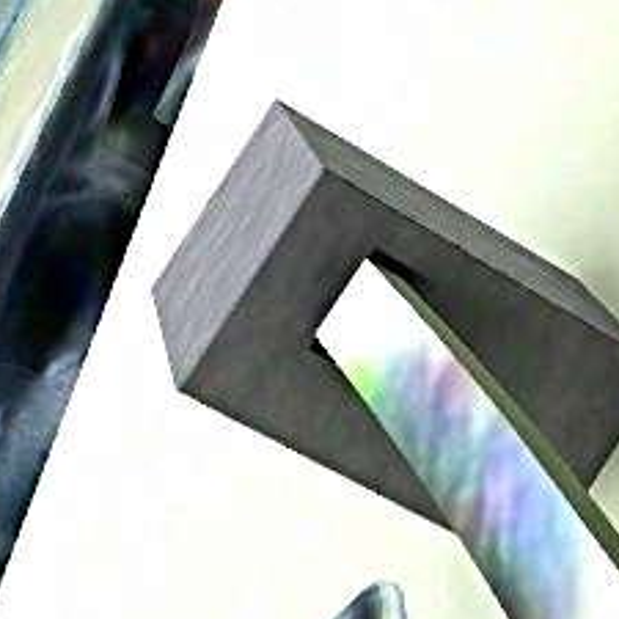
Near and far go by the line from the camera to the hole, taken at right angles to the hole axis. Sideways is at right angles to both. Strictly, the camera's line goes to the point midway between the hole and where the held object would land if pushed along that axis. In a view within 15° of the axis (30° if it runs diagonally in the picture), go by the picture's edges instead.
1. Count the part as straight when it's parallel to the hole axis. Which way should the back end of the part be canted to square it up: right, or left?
It should be canted left.
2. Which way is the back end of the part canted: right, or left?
It's canted right.
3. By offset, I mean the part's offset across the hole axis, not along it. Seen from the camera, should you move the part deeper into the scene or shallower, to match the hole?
Deeper
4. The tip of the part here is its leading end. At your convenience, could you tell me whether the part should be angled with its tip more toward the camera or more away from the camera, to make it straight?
Away
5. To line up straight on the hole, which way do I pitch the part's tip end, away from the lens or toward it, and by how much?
Away from the lens, 6.5°
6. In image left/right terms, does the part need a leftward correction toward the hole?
No
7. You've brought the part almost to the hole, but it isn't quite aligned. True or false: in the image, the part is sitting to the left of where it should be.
True
